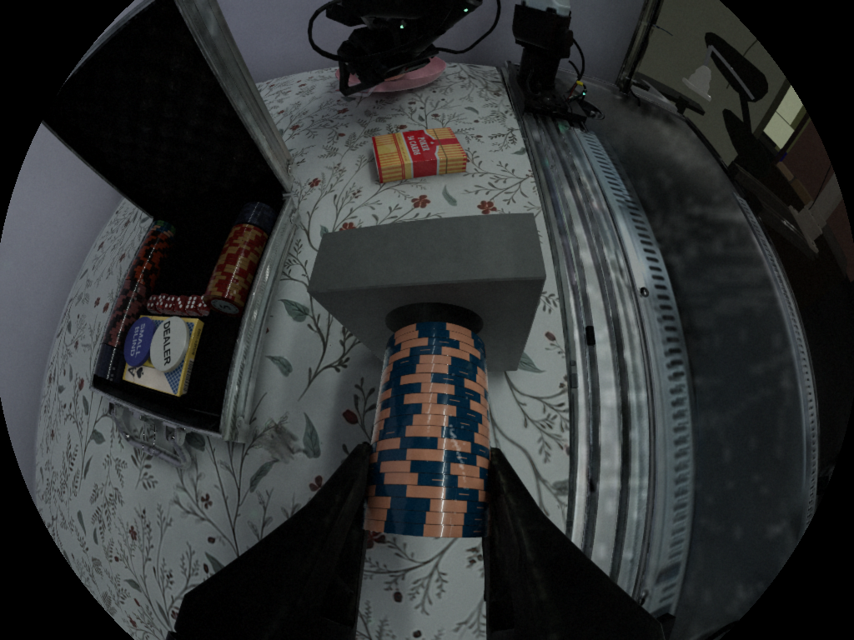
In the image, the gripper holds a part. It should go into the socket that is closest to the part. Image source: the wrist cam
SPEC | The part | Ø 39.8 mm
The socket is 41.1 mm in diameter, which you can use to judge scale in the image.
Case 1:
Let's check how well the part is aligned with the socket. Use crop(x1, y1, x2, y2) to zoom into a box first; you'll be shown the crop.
crop(310, 170, 700, 560)
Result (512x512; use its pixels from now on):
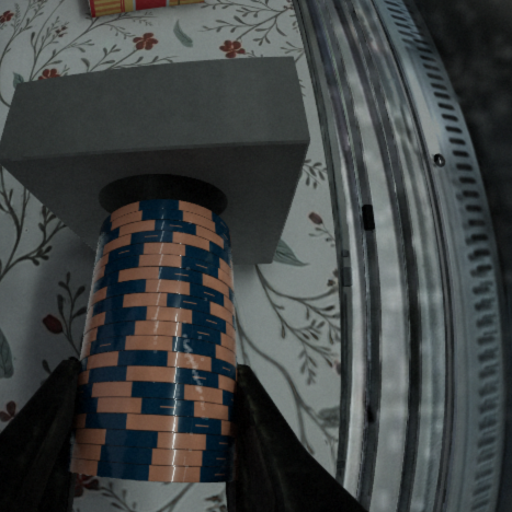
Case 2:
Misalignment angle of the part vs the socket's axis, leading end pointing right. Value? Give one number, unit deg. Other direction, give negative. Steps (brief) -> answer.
Leading end at (165, 240)
50 mm back along its center line: (156, 407)
If it were straight, that would be at (157, 409)
The difference has a component of 1.6 px left
At about 3.85 px/mm, that's 1.6 / 3.85 = 0.4 mm
Its tail end leans asin(0.4 / 50) = 0° that way
So: 0
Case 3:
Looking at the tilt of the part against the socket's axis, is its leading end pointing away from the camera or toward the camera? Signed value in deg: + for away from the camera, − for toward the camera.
16
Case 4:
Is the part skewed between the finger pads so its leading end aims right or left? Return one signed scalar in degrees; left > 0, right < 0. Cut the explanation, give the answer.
0
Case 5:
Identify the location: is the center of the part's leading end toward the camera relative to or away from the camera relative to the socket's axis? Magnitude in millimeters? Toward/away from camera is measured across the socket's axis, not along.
toward, 0.9 mm
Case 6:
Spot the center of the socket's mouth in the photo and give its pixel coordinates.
(162, 204)
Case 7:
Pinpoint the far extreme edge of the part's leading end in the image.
(163, 272)
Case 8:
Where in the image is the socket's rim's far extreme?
(162, 226)
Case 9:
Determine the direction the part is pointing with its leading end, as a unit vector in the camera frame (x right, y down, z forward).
[0.06, -0.76, 0.65]
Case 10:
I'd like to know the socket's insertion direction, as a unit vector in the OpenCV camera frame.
[0.05, -0.91, 0.41]
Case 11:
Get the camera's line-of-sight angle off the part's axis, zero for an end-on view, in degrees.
56°
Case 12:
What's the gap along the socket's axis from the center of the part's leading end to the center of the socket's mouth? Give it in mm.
12.5 mm
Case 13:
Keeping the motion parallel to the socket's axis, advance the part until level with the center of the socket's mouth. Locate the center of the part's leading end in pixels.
(166, 203)
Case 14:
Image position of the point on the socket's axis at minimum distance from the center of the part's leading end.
(161, 241)
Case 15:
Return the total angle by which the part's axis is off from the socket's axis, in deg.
16°
